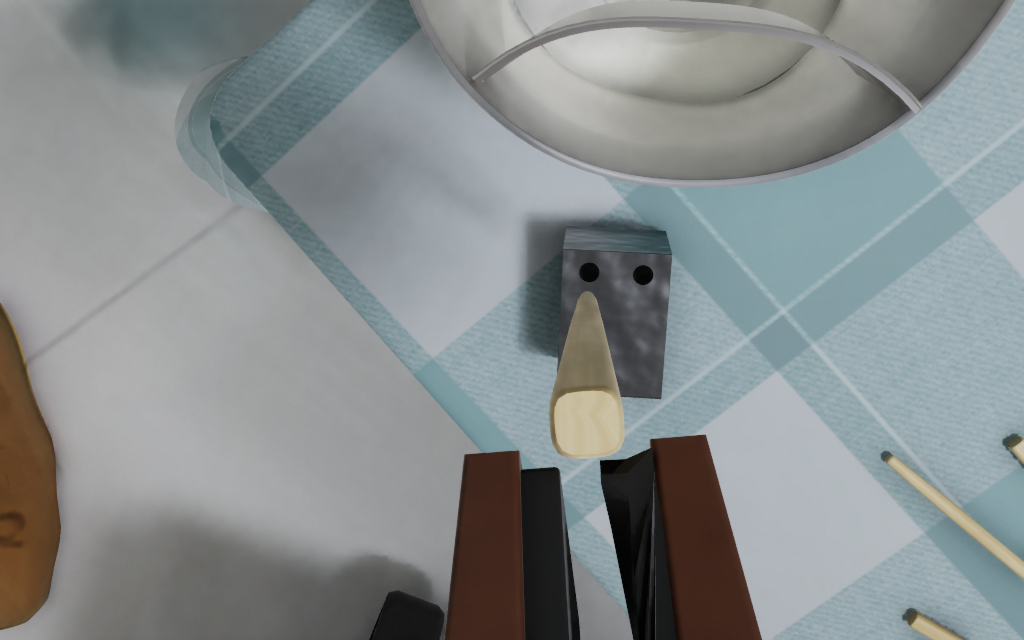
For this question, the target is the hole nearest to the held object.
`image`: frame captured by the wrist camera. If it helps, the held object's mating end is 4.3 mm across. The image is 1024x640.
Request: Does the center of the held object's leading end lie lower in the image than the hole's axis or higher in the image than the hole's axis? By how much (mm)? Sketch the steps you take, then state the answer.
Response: Leading end at (587, 297), hole at (589, 272)
Gap along the axis ≈ 33.6 mm
Pushed straight in, it lands at (588, 267)
Its miss has a component of 5.3 px toward the top of the picture
Scale that way ≈ 3.47 px/mm
Offset = 5.3 / 3.47 = 1.5 mm
So: 1.5 mm higher

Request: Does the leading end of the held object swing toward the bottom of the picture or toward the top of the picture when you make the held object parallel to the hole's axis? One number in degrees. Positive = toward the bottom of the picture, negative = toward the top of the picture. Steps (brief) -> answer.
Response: Leading end at (587, 297)
50 mm back along its center line: (587, 307)
If it were straight, that would be at (584, 359)
The difference has a component of 49.7 px toward the top of the picture
At about 4.6 px/mm, that's 49.7 / 4.6 = 10.8 mm
Its back end leans asin(10.8 / 50) = 12° that way, so its leading end points toward the bottom of the picture
So: -12

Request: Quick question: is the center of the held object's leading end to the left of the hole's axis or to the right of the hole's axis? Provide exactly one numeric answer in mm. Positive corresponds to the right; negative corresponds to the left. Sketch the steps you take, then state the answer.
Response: Leading end at (587, 297), hole at (589, 272)
Gap along the axis ≈ 33.6 mm
Pushed straight in, it lands at (588, 267)
Its miss has a component of 0.8 px to the left
Scale that way ≈ 3.57 px/mm
Offset = 0.8 / 3.57 = 0.2 mm
So: -0.2
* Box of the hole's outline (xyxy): [579, 262, 599, 282]
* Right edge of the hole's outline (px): (599, 272)
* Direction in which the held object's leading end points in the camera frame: [0.07, -0.06, 1.00]
